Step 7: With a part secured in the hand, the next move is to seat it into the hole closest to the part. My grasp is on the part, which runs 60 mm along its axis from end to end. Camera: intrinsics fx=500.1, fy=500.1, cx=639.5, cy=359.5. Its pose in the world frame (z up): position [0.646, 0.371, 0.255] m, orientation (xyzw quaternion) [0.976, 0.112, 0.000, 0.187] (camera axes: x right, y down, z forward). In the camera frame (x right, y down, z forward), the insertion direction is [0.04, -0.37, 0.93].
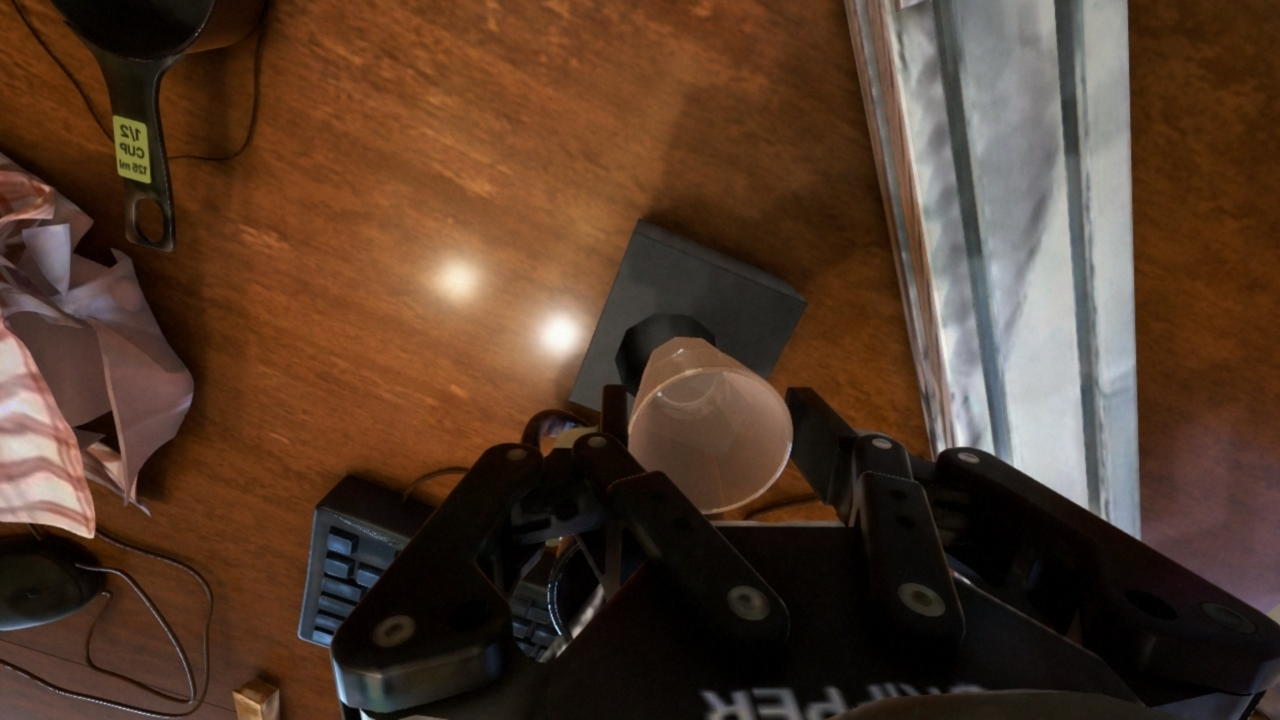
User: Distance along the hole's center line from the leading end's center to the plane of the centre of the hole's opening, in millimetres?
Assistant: 8.7 mm
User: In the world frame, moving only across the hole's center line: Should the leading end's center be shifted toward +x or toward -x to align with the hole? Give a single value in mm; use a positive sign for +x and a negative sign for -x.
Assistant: -7.0
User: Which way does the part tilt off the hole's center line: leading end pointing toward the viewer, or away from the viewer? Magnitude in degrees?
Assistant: 1 deg away
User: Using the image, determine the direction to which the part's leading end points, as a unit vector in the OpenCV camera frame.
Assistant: [-0.05, -0.35, 0.94]
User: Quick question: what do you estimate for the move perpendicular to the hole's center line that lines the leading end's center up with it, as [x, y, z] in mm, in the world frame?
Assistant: [-7.0, 0.1, 0.0]
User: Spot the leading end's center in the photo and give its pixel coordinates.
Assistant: [684, 374]
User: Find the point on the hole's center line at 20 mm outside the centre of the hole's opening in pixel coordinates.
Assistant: [669, 381]
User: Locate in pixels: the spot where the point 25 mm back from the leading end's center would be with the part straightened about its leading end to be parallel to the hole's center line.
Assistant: [687, 400]
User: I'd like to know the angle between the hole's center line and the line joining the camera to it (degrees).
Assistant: 22
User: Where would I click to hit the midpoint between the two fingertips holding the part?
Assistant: [703, 406]
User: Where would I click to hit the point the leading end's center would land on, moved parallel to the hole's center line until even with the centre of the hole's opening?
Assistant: [683, 366]
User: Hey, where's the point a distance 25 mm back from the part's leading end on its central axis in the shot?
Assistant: [693, 399]
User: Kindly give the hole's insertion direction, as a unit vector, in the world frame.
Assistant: [0.00, 0.00, -1.00]
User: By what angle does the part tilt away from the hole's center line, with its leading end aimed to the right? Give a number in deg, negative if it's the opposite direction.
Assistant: -6
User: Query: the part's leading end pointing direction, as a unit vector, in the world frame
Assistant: [-0.09, -0.04, -1.00]
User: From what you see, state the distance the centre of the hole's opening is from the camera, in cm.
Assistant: 22.3 cm
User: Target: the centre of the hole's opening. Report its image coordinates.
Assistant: [668, 363]
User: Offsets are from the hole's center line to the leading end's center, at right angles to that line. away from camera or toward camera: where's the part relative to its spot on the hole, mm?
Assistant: away from camera, 2.2 mm
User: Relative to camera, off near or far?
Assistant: Far
